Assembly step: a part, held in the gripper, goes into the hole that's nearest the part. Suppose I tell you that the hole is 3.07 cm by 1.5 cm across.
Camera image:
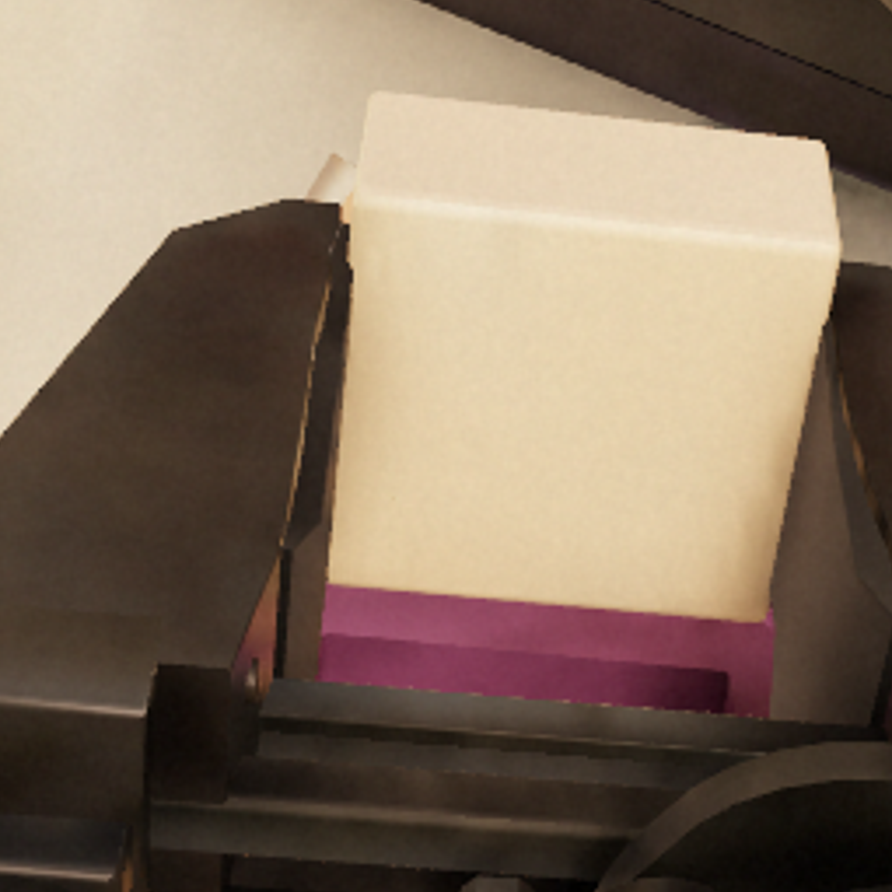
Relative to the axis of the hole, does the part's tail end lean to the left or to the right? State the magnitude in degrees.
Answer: left, 0.1 degrees
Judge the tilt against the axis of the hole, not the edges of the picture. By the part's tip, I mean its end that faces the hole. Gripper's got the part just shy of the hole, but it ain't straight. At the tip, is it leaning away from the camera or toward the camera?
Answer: Away
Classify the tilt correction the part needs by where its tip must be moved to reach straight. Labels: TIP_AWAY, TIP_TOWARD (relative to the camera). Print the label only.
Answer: TIP_TOWARD
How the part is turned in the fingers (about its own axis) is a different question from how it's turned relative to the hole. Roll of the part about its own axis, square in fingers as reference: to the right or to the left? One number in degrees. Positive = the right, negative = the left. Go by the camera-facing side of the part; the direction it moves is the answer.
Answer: -0.3
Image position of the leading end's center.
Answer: [547, 545]
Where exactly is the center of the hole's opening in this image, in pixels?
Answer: [526, 711]
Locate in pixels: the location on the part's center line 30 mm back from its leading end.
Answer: [600, 172]
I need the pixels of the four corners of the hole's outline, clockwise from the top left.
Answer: [321, 632], [729, 671], [742, 794], [303, 754]
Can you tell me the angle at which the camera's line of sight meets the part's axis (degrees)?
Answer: 52.2 degrees
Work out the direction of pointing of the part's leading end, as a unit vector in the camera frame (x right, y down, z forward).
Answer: [-0.15, 0.82, 0.55]
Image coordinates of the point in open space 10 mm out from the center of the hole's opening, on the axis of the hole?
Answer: [543, 595]
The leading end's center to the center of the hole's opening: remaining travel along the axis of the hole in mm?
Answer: 13.9 mm
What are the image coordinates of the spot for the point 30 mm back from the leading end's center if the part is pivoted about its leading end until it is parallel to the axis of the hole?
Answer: [604, 150]
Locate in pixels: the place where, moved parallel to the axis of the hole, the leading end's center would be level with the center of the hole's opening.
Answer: [524, 708]
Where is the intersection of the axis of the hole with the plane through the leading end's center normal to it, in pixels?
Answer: [549, 548]
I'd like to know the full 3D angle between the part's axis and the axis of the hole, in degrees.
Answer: 6.1 degrees
